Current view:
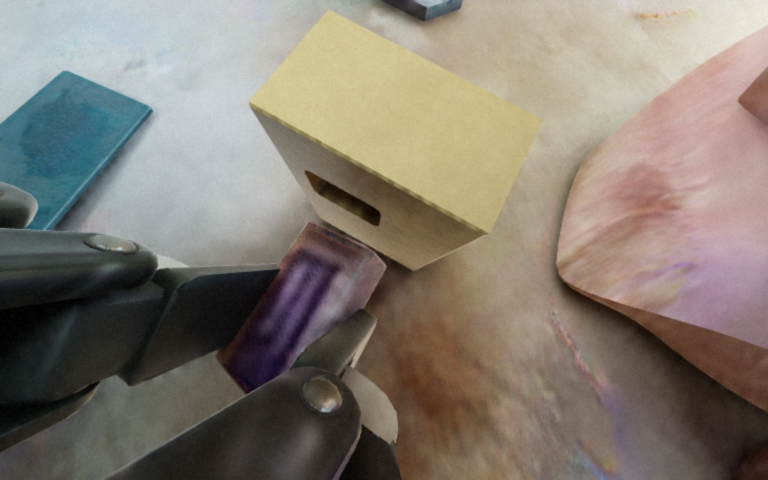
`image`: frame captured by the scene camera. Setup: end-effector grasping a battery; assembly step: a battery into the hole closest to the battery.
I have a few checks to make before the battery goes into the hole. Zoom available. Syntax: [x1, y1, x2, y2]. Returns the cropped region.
[190, 150, 520, 480]
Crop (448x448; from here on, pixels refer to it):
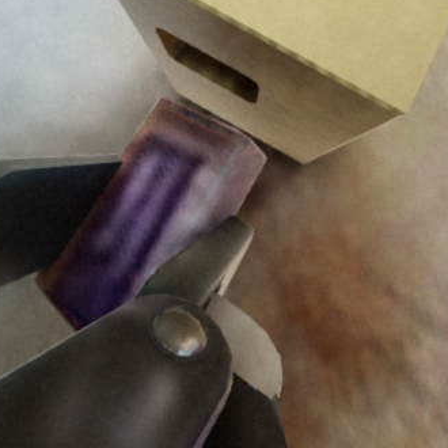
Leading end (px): (215, 126)
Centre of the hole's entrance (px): (209, 68)
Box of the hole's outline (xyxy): [151, 23, 259, 106]
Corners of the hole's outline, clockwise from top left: (151, 23), (259, 83), (256, 106), (169, 57)
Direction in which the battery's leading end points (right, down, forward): [0.49, -0.84, 0.24]
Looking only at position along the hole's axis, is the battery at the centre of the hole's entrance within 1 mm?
No
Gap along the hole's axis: 11.6 mm
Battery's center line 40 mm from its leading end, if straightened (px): (113, 290)
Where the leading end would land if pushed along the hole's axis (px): (240, 86)
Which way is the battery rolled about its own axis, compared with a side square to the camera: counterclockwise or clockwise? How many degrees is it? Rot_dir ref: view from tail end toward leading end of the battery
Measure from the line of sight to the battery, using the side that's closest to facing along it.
Counterclockwise, 35°
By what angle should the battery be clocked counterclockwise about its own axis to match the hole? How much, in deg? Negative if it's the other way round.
-25
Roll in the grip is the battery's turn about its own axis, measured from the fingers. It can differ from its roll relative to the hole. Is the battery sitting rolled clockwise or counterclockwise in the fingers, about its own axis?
Counterclockwise
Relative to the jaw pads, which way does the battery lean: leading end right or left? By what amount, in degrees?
0°
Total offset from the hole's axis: 8.7 mm
